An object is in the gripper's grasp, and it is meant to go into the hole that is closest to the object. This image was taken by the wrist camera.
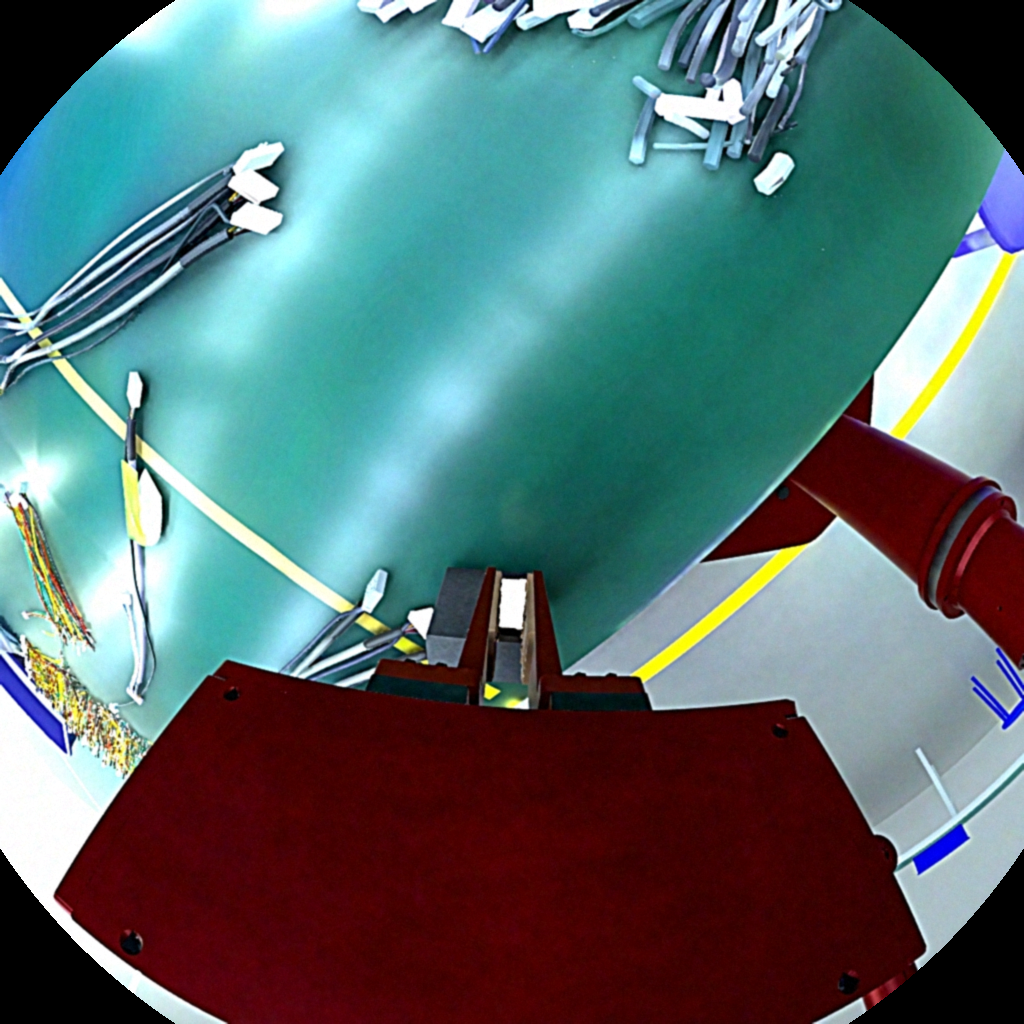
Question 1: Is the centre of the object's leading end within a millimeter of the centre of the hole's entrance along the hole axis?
yes
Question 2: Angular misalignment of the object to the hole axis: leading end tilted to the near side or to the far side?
near side
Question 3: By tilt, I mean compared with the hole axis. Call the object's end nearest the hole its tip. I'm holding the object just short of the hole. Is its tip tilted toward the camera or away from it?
Toward the camera.
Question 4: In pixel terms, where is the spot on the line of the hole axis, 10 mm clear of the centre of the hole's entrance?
(516, 610)
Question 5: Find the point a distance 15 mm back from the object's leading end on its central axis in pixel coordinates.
(512, 594)
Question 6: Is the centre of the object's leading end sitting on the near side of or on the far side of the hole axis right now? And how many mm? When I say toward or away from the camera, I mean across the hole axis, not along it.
2.1 mm to the far side
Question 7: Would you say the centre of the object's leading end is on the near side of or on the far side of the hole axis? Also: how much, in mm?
2.1 mm to the far side
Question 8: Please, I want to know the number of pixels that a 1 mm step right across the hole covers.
2.5
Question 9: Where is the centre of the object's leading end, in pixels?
(510, 624)
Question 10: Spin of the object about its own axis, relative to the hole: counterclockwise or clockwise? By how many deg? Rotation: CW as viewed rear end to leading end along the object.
1° counterclockwise
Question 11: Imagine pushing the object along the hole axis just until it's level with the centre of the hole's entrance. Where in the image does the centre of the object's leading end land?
(510, 626)
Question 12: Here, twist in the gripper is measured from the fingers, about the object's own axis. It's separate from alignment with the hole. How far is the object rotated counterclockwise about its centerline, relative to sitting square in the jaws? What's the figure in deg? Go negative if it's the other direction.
+1
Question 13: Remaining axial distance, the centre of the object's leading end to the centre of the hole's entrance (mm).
0.7 mm
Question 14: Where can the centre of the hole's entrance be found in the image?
(515, 629)
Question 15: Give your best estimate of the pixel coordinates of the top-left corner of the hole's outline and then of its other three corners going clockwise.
(500, 622), (530, 624), (530, 637), (499, 635)
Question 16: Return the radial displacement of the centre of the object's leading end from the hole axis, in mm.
2.9
